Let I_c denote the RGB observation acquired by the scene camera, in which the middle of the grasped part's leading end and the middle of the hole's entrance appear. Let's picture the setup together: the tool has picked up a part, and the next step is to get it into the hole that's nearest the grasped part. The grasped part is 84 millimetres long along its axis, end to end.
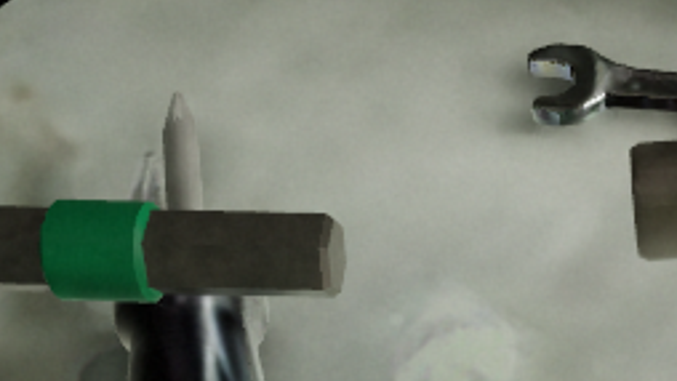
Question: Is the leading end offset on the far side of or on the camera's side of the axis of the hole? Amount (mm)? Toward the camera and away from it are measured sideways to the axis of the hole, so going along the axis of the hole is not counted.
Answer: Unclear from this view: probably between 6.0 mm to the camera's side and 22.0 mm to the far side. A closer look or another angle would help.
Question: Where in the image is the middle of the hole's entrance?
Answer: [635, 203]
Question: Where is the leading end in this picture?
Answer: [337, 256]
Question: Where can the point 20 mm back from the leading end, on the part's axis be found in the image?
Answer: [142, 251]
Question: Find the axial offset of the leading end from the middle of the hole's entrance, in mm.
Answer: 31.1
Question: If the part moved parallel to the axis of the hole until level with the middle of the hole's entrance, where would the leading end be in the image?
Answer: [636, 233]
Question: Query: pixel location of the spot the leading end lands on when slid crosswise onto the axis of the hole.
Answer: [339, 225]
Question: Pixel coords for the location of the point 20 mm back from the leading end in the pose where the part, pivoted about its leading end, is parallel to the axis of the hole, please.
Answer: [144, 270]
